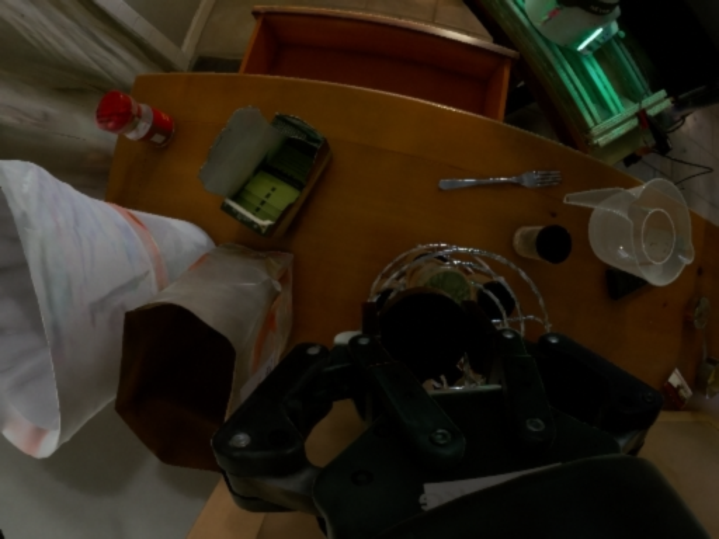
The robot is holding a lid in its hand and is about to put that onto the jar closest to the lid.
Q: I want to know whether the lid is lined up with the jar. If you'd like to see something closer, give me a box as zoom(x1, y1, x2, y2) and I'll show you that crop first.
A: zoom(310, 210, 490, 390)
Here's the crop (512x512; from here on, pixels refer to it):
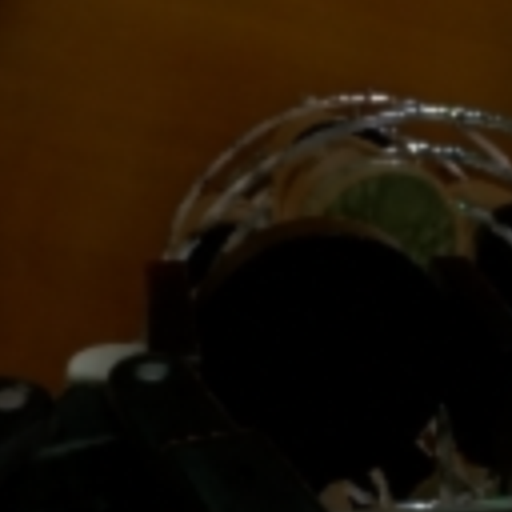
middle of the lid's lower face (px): (312, 340)
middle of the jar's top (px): (383, 247)
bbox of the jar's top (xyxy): [308, 171, 456, 320]
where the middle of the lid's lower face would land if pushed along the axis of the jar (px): (280, 260)
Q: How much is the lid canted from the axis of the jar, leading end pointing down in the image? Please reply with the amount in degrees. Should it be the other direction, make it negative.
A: -4
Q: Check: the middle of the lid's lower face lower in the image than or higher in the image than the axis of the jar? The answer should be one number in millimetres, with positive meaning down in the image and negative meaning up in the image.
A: 3.3
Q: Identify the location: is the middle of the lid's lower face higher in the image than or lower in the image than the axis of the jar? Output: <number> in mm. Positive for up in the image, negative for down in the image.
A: -3.3
